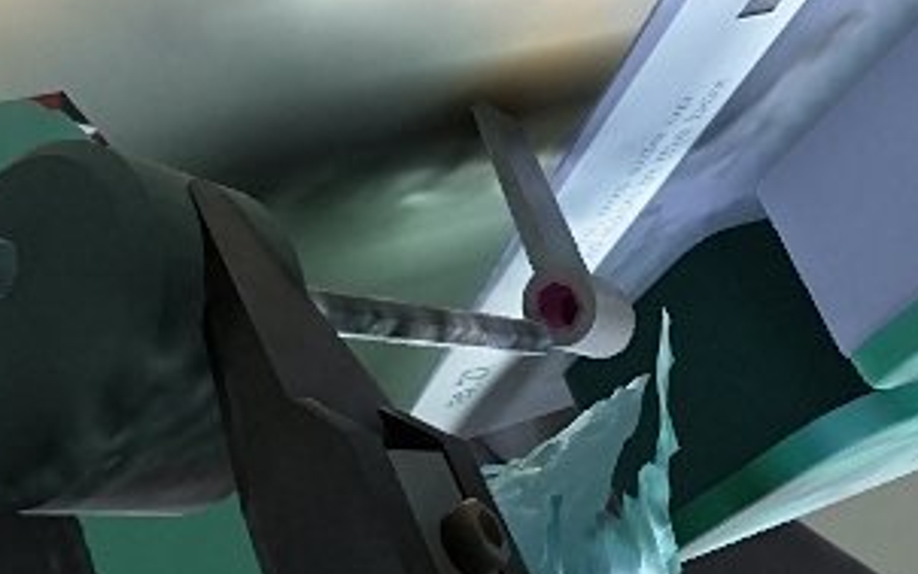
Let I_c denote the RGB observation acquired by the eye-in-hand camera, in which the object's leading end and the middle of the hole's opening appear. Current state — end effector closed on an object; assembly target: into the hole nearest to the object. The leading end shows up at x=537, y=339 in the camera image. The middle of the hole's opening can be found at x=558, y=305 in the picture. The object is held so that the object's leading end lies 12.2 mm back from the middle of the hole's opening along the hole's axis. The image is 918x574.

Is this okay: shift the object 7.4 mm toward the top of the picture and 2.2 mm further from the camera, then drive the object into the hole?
Yes. It's already straight, so go ahead.
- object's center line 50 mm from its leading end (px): x=404, y=303
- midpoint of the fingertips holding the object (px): x=90, y=273
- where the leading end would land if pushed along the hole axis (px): x=561, y=345
